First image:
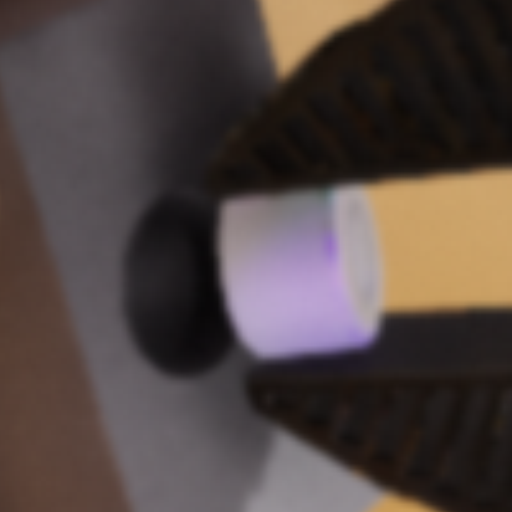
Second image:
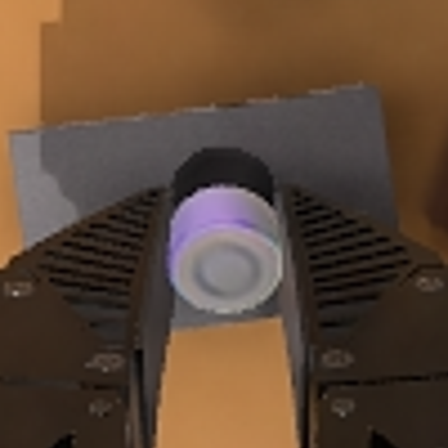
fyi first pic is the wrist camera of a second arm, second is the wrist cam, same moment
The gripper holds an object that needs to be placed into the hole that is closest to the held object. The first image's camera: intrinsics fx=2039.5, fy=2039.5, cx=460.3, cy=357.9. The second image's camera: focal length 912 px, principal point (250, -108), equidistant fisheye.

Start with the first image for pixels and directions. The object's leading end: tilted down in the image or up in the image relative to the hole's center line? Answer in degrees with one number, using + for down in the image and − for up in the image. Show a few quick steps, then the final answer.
Leading end at (246, 268)
10 mm back along its center line: (322, 259)
If it were straight, that would be at (308, 269)
The difference has a component of 10.0 px up in the image
At about 8.0 px/mm, that's 10.0 / 8.0 = 1.2 mm
Its tail end leans asin(1.2 / 10) = 7° that way, so its leading end points down in the image
Final answer: 7

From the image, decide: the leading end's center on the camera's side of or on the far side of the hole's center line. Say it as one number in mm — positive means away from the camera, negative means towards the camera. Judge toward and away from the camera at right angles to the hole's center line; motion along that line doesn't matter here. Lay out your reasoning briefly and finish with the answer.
Leading end at (246, 268), hole at (187, 284)
Gap along the axis ≈ 5.0 mm
Pushed straight in, it lands at (216, 268)
Its miss has a component of 29.0 px away from the camera
Scale that way ≈ 5.21 px/mm
Offset = 29.0 / 5.21 = 5.6 mm
Final answer: 5.6

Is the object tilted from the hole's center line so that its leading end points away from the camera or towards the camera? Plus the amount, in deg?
22° towards
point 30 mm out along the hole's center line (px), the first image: (379, 286)
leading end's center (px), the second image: (224, 230)
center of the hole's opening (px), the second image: (222, 200)
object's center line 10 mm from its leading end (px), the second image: (225, 255)
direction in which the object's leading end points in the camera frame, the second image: [-0.04, -0.18, 0.98]
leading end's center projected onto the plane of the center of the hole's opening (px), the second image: (224, 226)
